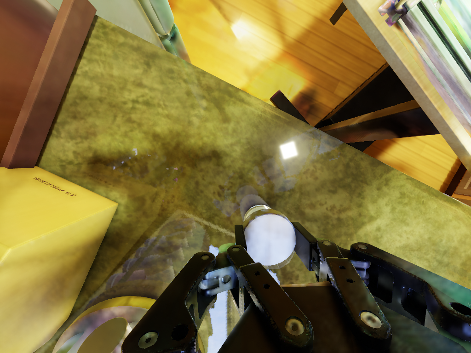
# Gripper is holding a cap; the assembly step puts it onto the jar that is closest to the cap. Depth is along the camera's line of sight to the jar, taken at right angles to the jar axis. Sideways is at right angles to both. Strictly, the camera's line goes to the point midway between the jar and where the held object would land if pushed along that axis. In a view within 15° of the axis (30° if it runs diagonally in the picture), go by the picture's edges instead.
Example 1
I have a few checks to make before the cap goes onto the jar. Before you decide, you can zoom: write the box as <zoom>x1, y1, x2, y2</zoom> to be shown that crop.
<zoom>200, 170, 320, 290</zoom>
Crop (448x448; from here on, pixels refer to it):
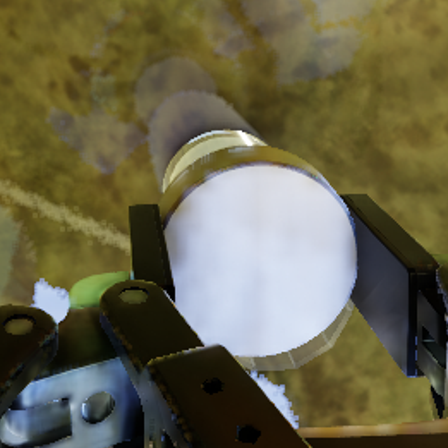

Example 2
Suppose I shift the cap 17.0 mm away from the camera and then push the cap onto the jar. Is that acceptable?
Yes. It's already straight, so go ahead.
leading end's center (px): [246, 237]
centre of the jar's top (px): [274, 295]
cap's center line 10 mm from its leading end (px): [255, 255]
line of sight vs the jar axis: 30 deg
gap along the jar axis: 2.5 mm
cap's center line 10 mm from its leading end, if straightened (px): [256, 256]
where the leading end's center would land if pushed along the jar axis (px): [244, 233]
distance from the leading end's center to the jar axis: 17.0 mm
